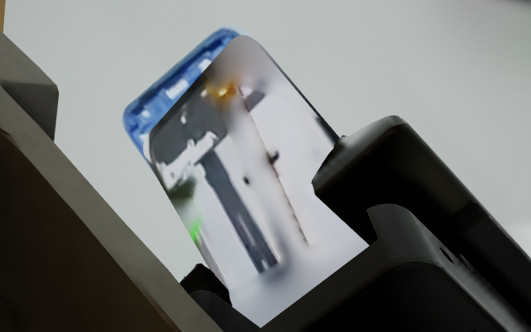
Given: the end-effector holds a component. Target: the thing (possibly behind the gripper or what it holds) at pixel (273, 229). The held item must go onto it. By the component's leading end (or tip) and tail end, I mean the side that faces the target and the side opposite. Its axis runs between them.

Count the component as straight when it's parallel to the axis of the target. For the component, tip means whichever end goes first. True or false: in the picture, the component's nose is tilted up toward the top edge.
False
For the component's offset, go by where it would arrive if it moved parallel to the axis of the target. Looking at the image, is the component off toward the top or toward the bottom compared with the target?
It's off toward the top of the image.
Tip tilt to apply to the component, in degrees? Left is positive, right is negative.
+6°
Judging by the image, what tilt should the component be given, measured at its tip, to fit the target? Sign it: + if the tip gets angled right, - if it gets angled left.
-6°
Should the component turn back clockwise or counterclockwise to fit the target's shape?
clockwise
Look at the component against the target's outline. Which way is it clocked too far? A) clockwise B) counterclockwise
B
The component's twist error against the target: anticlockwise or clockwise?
The twist error is anticlockwise.
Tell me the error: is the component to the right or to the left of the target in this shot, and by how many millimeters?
To the right, 15 millimeters
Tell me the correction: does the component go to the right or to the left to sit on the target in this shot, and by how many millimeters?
To the left, 15 millimeters
